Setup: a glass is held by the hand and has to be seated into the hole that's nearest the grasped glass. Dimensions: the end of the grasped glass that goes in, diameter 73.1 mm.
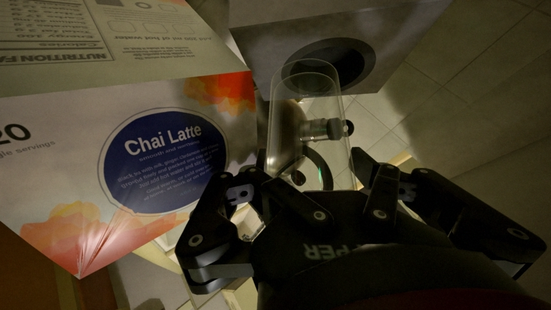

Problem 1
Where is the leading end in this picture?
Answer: (303, 79)
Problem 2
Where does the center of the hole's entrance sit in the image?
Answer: (325, 74)
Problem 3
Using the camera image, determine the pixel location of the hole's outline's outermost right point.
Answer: (363, 68)
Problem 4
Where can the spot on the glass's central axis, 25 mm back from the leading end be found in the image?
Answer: (304, 101)
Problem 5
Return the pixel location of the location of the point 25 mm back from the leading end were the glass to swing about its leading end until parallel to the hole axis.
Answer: (303, 102)
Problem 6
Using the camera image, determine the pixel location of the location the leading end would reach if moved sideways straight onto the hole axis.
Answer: (325, 79)
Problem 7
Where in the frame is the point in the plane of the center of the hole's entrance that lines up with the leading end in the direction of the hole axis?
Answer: (303, 74)
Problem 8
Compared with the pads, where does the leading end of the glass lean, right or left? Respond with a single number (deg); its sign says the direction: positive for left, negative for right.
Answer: 0
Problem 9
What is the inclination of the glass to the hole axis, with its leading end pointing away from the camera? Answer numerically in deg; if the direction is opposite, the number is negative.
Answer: 1
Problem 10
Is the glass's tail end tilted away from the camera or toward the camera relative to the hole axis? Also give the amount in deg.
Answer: 1 degree toward
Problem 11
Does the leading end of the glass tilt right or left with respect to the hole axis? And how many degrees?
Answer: 2 degrees left
